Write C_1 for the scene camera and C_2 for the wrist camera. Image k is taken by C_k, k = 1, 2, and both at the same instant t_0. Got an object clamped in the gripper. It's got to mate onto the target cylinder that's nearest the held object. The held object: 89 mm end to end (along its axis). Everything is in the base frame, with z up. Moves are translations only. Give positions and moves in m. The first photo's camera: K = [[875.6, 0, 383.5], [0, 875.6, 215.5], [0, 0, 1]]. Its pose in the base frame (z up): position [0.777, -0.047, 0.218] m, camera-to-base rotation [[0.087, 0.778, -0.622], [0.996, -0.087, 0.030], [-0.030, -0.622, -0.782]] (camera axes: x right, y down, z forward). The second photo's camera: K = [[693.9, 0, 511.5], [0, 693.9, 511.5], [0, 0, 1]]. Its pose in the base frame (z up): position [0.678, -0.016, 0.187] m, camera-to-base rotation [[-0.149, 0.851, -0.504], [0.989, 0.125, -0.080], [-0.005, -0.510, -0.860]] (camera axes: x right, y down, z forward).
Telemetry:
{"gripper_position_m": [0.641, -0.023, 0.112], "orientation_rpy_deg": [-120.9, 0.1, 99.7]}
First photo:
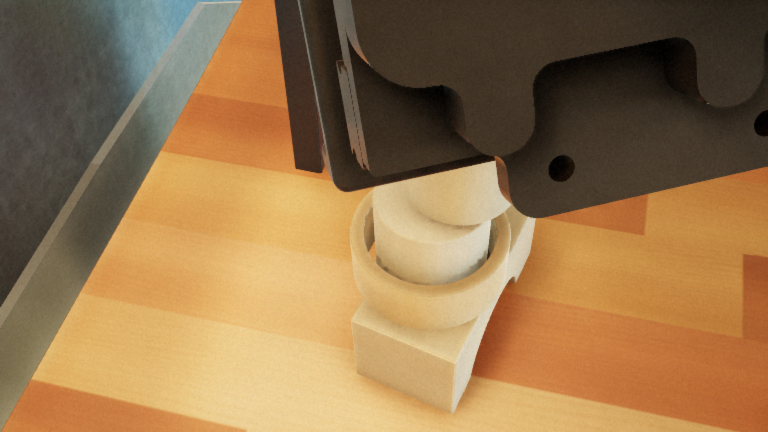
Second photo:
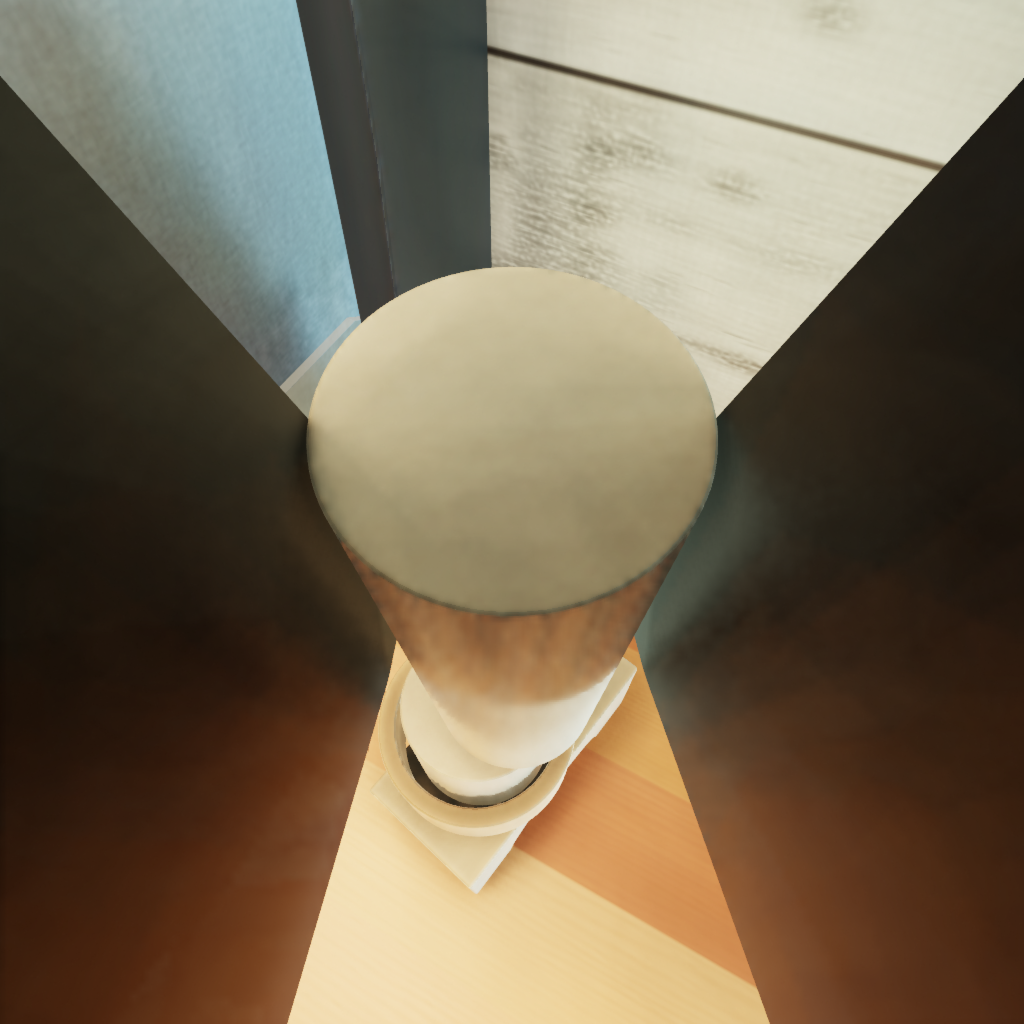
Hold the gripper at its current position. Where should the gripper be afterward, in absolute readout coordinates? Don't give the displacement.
[0.641, -0.023, 0.112]

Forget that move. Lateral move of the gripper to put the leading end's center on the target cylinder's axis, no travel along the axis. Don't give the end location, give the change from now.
[0.003, -0.007, 0.000]
